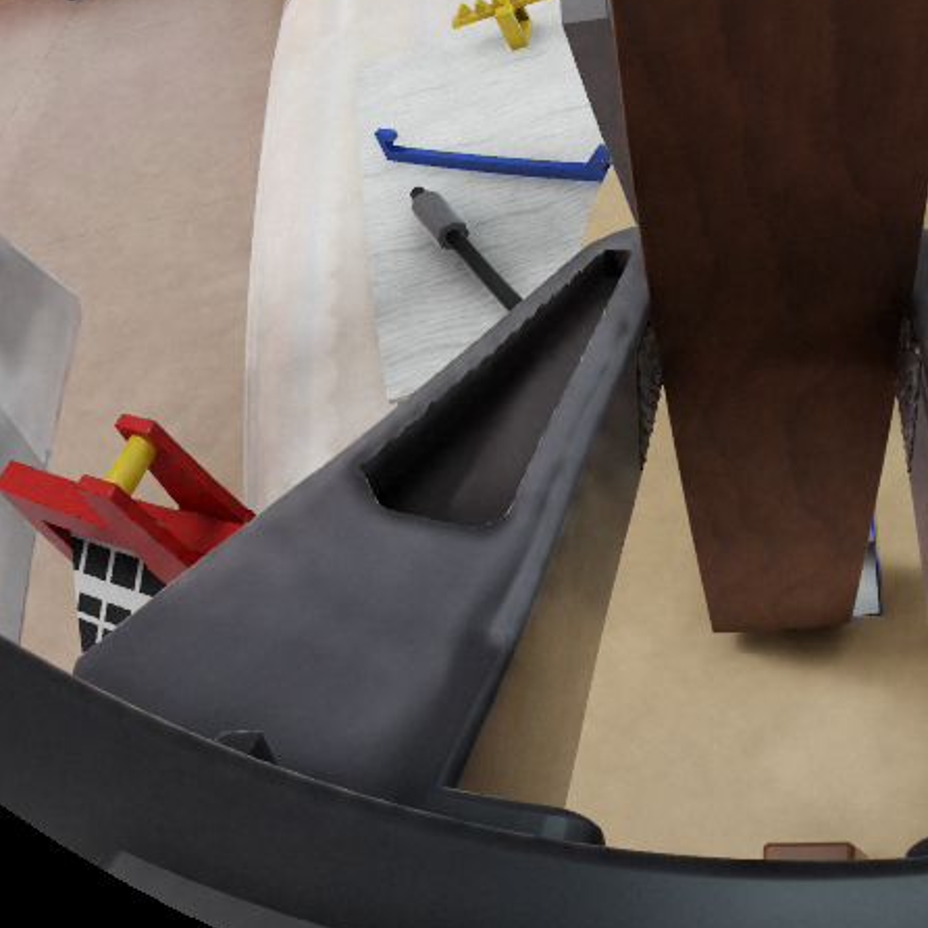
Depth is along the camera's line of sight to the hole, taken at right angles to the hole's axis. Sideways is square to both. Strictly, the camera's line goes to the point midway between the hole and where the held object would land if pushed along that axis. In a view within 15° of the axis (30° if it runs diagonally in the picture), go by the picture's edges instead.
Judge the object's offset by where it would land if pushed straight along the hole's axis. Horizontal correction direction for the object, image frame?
right

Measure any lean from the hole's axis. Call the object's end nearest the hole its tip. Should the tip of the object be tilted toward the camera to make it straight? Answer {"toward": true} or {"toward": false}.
{"toward": true}

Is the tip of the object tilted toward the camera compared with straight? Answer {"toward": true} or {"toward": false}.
{"toward": false}

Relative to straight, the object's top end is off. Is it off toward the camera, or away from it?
toward

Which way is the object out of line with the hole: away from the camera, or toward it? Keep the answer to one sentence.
It is out of line toward the camera.

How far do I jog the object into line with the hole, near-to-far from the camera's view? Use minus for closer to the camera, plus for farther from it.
+5 mm

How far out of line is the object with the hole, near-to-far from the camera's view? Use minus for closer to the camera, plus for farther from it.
-5 mm

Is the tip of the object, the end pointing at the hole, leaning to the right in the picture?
No

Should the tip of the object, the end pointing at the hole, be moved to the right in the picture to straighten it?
Yes

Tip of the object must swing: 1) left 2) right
2

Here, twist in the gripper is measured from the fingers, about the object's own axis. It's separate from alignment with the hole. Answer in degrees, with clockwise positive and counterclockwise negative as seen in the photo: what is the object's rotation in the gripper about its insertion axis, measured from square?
-7°

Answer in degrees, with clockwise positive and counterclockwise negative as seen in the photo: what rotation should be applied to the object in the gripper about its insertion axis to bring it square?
+7°

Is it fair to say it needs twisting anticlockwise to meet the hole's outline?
No
